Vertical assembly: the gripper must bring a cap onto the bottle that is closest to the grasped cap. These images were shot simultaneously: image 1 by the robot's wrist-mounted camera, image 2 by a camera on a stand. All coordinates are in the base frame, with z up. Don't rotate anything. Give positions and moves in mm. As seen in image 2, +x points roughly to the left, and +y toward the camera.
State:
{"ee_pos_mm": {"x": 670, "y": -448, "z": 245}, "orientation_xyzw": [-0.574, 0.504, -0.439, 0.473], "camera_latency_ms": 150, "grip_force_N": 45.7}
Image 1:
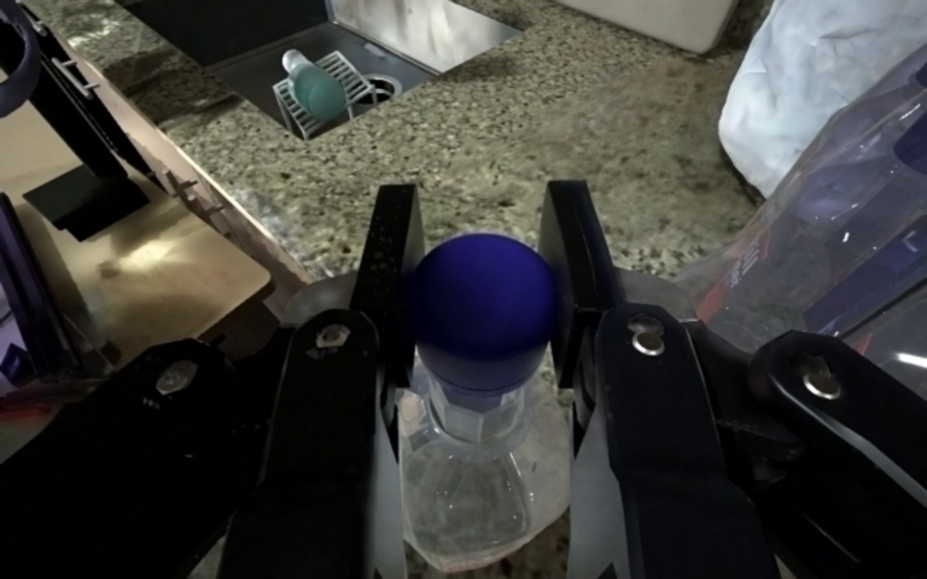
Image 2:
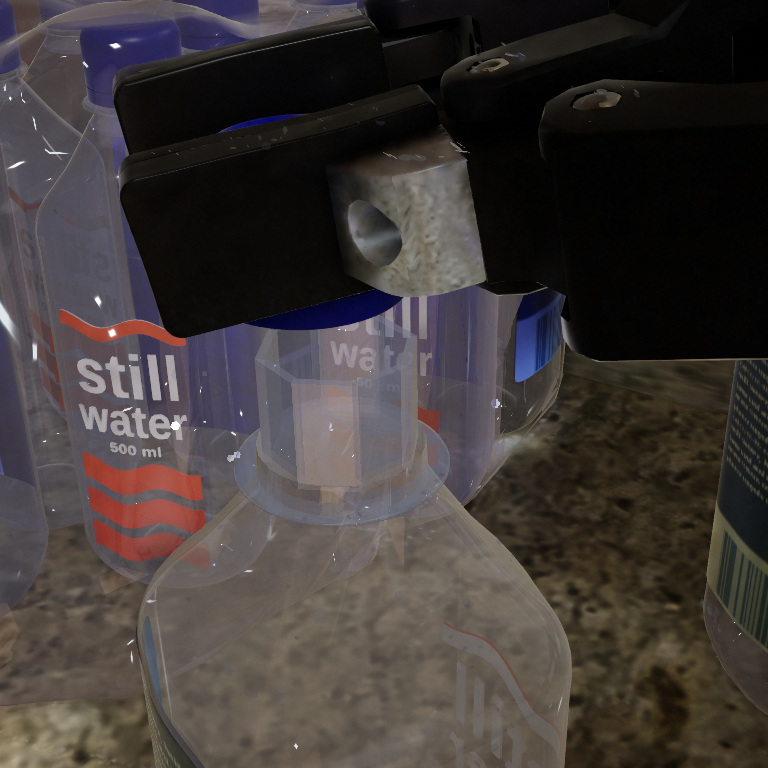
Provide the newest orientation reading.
[-0.574, 0.504, -0.439, 0.473]
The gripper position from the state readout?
{"x": 670, "y": -448, "z": 245}
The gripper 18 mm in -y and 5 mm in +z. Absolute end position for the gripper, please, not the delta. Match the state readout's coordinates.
{"x": 670, "y": -466, "z": 250}
